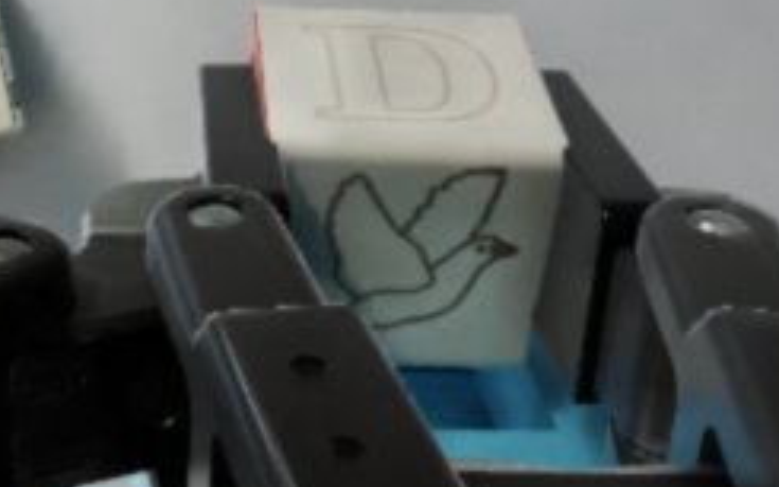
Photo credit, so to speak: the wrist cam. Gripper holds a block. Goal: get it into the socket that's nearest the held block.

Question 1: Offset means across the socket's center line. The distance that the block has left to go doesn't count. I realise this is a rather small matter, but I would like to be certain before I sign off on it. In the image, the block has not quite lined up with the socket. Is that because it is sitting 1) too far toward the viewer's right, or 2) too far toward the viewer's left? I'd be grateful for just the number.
2
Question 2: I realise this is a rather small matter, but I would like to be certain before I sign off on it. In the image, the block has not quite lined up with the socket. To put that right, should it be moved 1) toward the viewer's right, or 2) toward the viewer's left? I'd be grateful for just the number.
1
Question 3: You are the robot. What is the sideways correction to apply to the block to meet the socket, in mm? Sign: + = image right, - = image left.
+3 mm
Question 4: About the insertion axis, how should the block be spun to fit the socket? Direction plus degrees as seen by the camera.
CCW 3°
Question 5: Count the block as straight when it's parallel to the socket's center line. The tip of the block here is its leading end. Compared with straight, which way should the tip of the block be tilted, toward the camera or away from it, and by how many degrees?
Toward the camera, 8°
